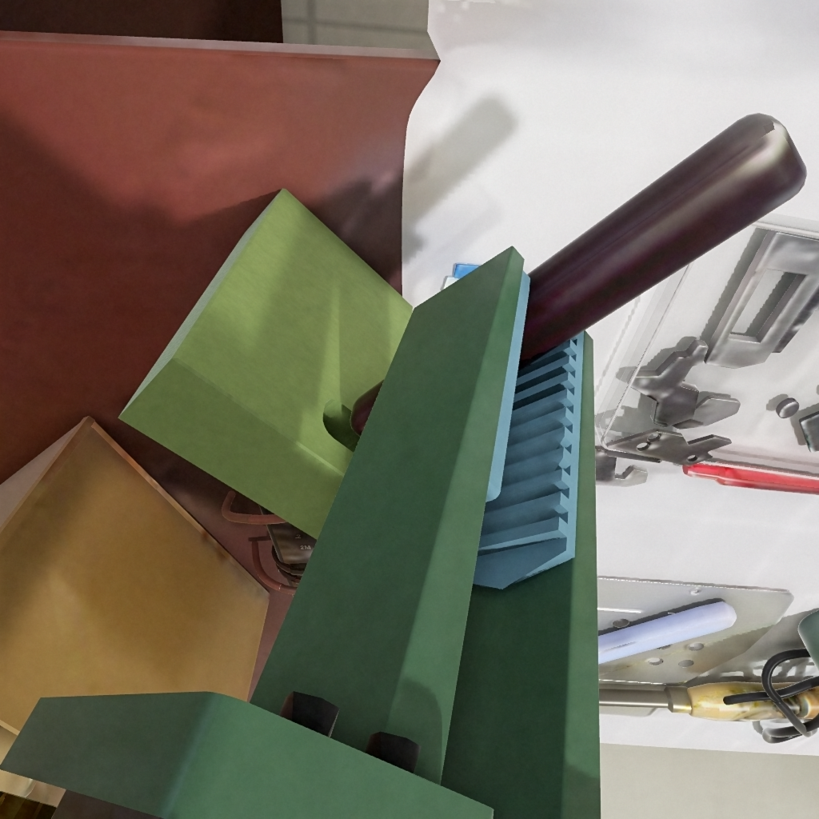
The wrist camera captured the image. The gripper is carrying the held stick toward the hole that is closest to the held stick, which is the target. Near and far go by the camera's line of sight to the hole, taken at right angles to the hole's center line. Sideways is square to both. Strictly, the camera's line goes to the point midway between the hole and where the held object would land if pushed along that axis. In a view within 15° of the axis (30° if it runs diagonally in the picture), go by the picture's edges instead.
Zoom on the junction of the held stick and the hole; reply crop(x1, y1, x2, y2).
crop(290, 380, 420, 510)
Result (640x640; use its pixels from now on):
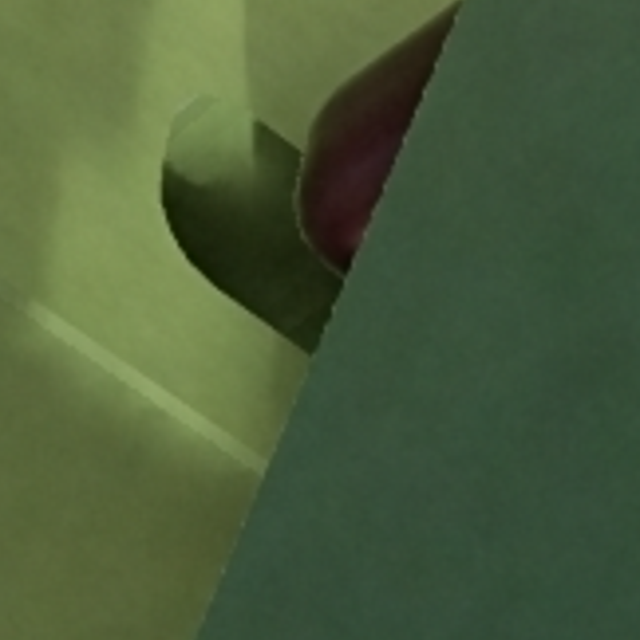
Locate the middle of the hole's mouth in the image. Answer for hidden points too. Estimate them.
x=291, y=239
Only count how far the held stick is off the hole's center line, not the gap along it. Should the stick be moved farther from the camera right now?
No
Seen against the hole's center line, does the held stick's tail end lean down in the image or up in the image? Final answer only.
down
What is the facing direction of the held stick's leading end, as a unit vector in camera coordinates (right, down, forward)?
[-0.73, 0.49, 0.48]
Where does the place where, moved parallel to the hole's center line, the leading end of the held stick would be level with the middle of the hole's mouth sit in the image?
x=364, y=261
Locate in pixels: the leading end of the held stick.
x=374, y=253
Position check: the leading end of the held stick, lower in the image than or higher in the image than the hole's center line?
lower
